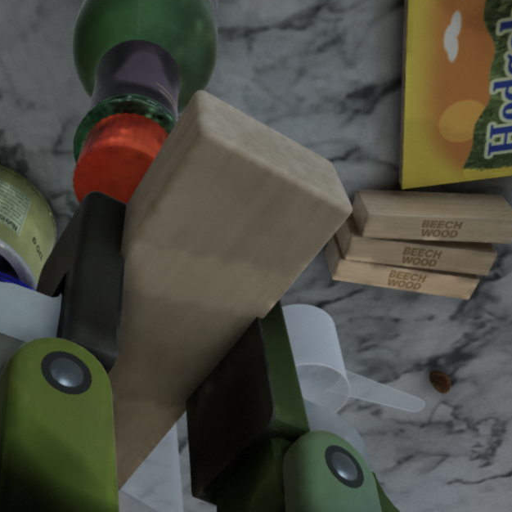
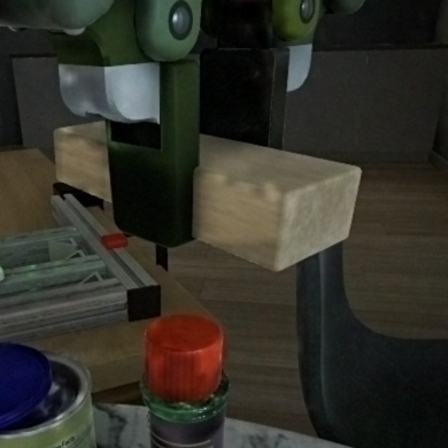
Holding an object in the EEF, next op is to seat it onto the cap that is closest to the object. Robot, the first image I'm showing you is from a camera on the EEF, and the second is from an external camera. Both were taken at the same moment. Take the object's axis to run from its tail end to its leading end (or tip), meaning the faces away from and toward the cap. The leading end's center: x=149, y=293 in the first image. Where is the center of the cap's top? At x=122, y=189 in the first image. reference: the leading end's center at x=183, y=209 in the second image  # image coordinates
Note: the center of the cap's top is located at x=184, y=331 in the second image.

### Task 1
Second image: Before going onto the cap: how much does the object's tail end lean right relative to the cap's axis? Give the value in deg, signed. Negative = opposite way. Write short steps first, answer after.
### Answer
Leading end at x=183, y=209
10 mm back along its center line: x=184, y=169
If it were straight, that would be at x=183, y=168
The difference has a component of 0.9 px right
At about 4.22 px/mm, that's 0.9 / 4.22 = 0.2 mm
Its tail end leans asin(0.2 / 10) = 1° that way, so its leading end points left
Answer: 1
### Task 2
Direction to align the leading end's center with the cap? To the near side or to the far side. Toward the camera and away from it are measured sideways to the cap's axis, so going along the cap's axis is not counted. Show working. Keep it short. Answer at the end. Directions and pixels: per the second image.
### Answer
The second image: leading end at x=183, y=209, cap at x=184, y=331
The first image: leading end at x=149, y=293, cap at x=122, y=189
Let g be the gap along the axis, d the offset away from the second image's camera, and s the offset to the right in the second image
s ≈ 0.2 mm
In the second image it looks 29.8 mm out along the axis: 0.86 g + 0.51 d = 29.8
In the first image it looks 7.6 mm across the axis (right is positive): -0.9 d - 0.43 s = 7.6
Solving: g = 39.7 mm, d = -8.5 mm
Answer: far side
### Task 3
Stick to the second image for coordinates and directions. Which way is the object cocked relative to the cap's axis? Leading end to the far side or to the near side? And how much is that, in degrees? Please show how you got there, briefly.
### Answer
If it were straight, the object would be seen about 73° from end-on
It's seen about 70° from end-on
Its tail end leans 73 - 70 = 3° to the near side, so its leading end points to the far side
Answer: far side, 3 degrees
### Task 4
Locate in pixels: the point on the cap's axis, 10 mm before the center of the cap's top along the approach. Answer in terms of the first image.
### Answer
x=118, y=213
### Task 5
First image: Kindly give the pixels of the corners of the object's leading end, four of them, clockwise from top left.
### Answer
x=197, y=85, x=334, y=159, x=116, y=439, x=4, y=398
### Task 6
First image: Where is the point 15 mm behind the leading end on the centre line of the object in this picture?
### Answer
x=148, y=351
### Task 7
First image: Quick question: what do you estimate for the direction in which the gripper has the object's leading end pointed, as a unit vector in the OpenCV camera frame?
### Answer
[0.00, -0.57, 0.82]
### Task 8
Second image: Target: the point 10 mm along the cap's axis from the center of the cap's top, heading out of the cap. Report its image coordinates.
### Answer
x=183, y=300
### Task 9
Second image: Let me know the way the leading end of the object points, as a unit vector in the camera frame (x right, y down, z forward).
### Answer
[0.01, 0.89, 0.46]
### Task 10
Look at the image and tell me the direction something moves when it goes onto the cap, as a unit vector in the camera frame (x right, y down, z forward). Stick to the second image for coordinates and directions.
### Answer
[0.03, 0.91, 0.42]
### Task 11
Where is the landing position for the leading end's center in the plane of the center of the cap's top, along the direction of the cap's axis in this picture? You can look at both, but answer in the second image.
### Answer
x=184, y=346
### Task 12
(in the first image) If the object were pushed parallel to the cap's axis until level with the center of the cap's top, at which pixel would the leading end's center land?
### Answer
x=157, y=179
